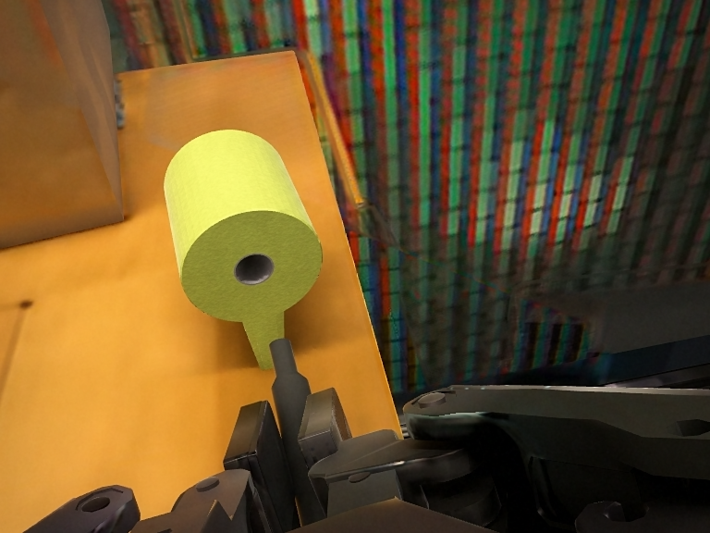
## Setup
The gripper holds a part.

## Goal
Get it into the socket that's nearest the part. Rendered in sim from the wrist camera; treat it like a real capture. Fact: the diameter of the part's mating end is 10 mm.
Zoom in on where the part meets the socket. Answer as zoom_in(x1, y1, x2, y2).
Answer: zoom_in(160, 200, 430, 470)
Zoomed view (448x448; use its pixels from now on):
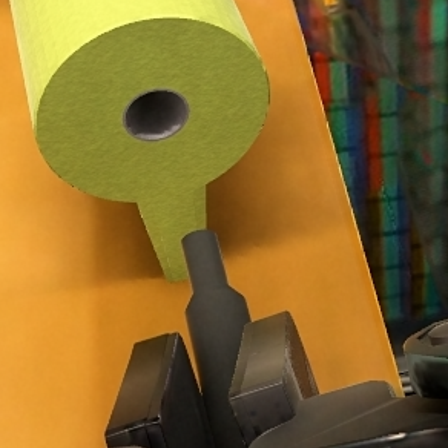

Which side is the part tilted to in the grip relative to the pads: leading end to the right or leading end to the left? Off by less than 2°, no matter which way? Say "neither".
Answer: neither

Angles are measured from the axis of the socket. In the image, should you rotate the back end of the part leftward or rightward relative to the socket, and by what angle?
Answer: Rightward, 3.9°

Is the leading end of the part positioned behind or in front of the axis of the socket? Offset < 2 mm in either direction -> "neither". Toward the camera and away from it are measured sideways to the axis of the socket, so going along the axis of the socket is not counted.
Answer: behind

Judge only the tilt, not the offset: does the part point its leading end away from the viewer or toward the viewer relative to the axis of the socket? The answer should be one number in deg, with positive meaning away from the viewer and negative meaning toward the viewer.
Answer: -11.8

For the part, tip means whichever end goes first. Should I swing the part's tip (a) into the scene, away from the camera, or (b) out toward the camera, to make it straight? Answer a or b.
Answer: a
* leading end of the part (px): (198, 239)
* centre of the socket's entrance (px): (156, 115)
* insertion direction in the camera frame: [-0.31, -0.61, 0.73]
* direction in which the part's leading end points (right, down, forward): [-0.27, -0.77, 0.58]
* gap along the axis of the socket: 30 mm
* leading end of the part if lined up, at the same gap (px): (193, 230)
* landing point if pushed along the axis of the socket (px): (161, 124)
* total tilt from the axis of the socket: 12.4°
